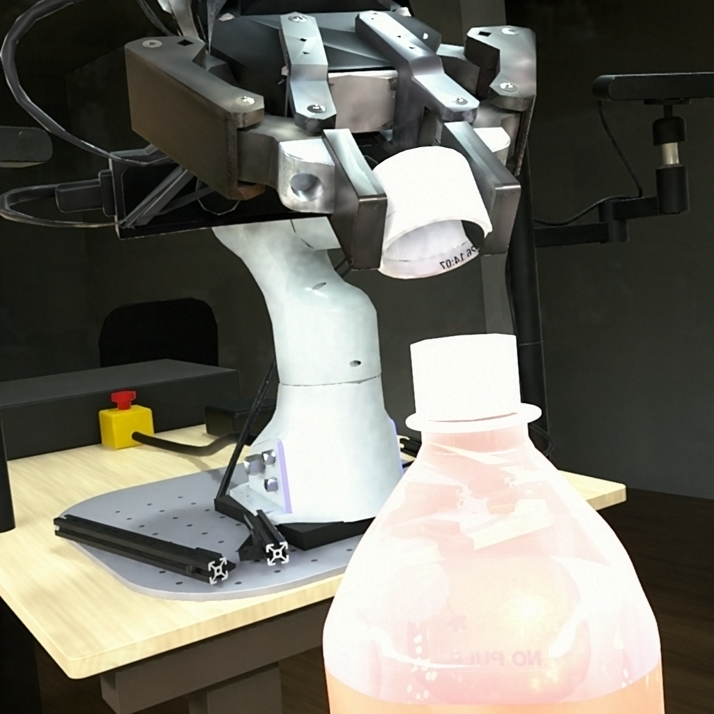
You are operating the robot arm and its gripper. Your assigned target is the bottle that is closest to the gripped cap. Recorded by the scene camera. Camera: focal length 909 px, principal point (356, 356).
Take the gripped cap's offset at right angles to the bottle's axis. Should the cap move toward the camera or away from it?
toward

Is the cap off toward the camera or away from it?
away

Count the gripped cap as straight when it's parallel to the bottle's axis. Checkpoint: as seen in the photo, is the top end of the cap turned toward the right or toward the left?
left

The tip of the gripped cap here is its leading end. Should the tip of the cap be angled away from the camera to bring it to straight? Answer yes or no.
yes

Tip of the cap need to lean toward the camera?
No

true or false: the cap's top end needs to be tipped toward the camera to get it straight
true

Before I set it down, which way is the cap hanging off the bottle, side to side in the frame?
Left

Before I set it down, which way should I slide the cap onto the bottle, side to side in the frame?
Right
